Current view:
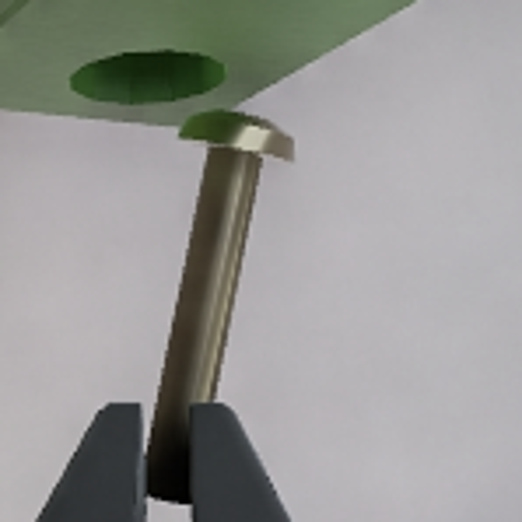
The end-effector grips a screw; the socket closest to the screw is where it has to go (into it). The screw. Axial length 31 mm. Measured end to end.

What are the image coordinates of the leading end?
[242, 116]
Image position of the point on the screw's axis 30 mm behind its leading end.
[168, 483]
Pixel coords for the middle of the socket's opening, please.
[148, 78]
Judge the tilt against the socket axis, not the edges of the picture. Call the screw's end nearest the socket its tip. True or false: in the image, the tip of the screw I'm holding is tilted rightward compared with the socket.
True
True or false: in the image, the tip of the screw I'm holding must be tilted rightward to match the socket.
False
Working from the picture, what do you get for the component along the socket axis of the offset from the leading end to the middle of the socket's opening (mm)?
3 mm
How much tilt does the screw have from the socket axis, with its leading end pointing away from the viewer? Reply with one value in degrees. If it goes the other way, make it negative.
-13
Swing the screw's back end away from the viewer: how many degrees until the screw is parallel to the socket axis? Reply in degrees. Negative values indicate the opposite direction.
-13
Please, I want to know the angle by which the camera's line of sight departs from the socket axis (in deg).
71°
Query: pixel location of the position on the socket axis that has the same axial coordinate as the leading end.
[150, 111]
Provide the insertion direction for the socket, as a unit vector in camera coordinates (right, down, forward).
[-0.06, -0.92, 0.39]
